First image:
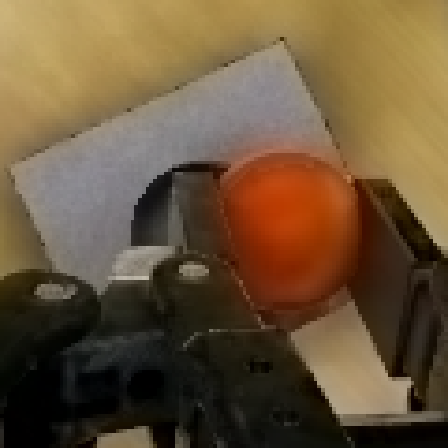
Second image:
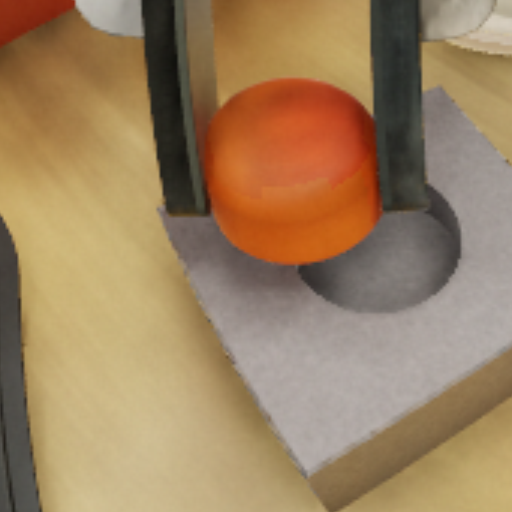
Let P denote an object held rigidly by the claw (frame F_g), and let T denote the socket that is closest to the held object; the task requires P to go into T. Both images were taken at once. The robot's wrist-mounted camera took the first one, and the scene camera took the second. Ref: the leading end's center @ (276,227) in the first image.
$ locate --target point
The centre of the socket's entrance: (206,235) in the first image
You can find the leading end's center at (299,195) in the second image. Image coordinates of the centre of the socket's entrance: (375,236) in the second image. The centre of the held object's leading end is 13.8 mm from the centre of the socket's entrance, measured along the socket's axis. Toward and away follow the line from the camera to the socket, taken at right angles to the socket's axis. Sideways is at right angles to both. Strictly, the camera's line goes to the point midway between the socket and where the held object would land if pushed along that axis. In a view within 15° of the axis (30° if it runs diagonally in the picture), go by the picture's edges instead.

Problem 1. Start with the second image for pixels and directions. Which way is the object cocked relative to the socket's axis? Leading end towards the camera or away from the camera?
towards
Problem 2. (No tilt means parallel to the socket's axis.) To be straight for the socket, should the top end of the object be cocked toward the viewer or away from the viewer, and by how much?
Toward the viewer, 7°
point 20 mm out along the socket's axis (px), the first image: (221,233)
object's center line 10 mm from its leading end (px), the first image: (288,232)
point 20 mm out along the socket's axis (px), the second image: (364,160)
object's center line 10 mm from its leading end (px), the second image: (289,147)
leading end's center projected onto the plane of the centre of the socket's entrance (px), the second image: (311,246)
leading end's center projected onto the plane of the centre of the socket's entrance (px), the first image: (262,229)
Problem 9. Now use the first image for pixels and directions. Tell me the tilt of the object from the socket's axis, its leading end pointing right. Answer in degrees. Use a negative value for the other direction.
-1
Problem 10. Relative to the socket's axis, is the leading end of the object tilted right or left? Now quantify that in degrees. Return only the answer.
1° left
